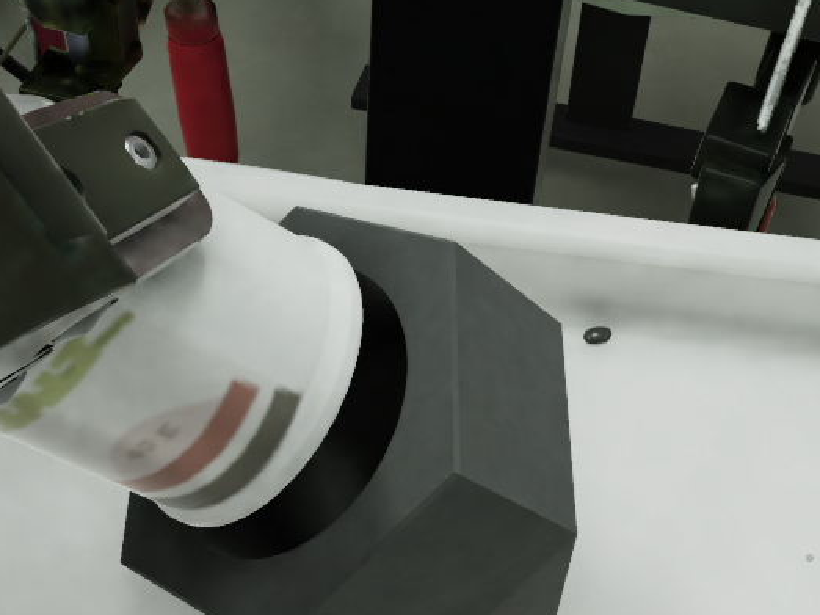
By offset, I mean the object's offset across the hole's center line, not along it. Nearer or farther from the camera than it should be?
farther

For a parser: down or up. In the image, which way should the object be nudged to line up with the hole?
down

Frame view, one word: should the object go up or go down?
down

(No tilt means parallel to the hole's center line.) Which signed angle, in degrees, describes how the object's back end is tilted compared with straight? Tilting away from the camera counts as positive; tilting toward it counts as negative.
+9.6°

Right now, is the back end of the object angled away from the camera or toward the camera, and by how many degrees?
Away from the camera, 9.6 degrees

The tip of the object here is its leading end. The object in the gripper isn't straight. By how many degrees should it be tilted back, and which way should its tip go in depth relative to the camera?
9.6°, tip away from the camera
